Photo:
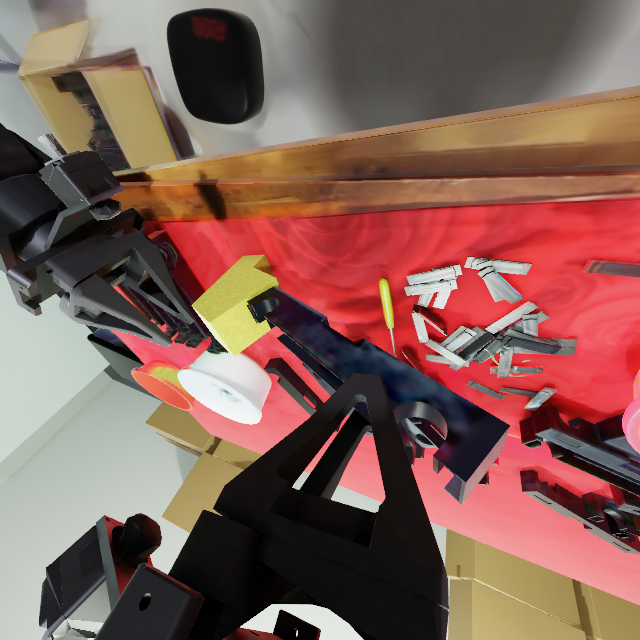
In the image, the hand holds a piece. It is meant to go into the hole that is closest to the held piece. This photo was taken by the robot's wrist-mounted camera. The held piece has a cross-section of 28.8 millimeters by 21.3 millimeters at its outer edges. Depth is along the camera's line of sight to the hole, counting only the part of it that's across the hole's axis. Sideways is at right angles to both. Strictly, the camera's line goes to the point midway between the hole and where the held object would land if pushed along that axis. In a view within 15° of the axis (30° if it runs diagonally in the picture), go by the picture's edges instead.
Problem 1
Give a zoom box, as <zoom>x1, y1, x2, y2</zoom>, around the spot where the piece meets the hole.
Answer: <zoom>230, 260, 350, 380</zoom>
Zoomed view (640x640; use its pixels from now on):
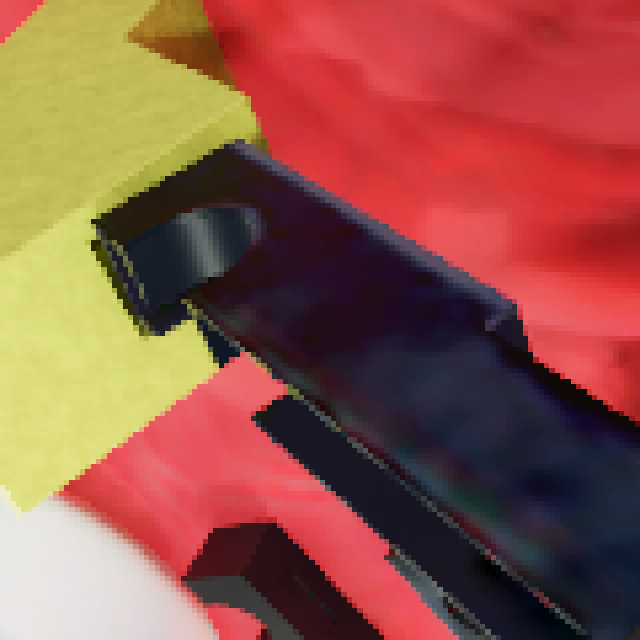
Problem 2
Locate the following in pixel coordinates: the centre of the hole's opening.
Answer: (187, 244)
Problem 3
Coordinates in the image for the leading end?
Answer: (189, 229)
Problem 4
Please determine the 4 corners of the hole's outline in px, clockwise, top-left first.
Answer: (87, 242), (231, 145), (276, 245), (143, 342)
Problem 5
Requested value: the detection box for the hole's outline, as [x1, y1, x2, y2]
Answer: [87, 145, 276, 342]
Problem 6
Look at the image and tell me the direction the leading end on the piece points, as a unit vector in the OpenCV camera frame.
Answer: [-0.58, -0.37, 0.72]
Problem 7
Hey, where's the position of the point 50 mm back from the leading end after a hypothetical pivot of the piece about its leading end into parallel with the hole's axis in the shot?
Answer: (363, 335)
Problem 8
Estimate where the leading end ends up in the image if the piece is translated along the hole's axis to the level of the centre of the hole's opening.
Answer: (181, 224)
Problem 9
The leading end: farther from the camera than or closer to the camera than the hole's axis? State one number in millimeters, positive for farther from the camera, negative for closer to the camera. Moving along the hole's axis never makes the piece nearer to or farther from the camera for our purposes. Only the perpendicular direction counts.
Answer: -3.2
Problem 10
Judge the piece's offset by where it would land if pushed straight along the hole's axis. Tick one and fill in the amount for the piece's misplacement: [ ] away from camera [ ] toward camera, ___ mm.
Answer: Toward camera, 3.2 mm
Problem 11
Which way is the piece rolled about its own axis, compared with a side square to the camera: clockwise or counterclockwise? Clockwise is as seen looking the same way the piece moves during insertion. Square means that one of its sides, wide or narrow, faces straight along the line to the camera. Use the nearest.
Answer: clockwise
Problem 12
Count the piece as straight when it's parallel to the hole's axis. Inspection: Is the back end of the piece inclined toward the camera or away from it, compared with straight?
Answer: The back end is inclined 4° toward the camera.
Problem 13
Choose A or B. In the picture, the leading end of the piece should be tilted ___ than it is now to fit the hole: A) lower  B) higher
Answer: A
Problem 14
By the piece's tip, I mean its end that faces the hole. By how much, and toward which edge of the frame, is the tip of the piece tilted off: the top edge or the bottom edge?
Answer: 3° toward the top edge
